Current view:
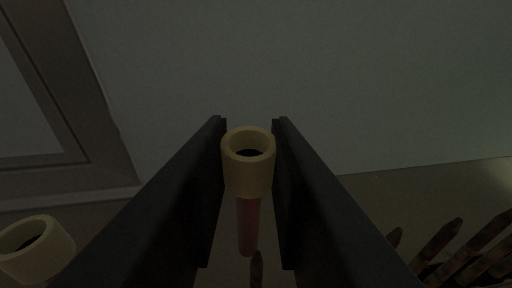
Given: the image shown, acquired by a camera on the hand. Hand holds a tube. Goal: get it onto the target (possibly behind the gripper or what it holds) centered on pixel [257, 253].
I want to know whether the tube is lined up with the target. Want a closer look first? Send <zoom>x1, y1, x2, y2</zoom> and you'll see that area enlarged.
<zoom>200, 188, 300, 288</zoom>
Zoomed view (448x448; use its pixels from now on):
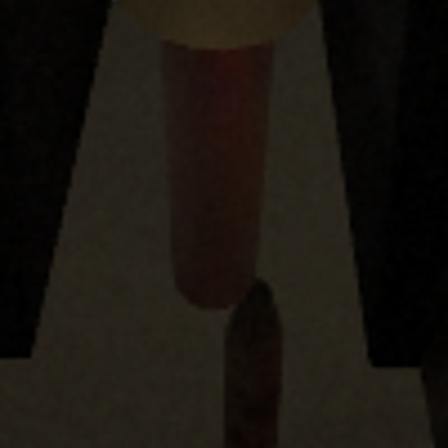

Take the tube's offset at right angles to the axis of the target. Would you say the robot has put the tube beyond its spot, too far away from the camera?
Yes

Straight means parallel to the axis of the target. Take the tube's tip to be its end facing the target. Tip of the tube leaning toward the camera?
No

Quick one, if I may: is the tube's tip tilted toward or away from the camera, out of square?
Away

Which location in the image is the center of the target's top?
(256, 292)

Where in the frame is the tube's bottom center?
(214, 265)

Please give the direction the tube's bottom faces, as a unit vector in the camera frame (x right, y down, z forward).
[-0.03, 0.77, 0.63]

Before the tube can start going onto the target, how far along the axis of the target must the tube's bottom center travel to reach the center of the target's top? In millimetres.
0.6 mm

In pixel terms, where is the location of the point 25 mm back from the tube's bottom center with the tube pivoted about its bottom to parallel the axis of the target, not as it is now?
(214, 158)
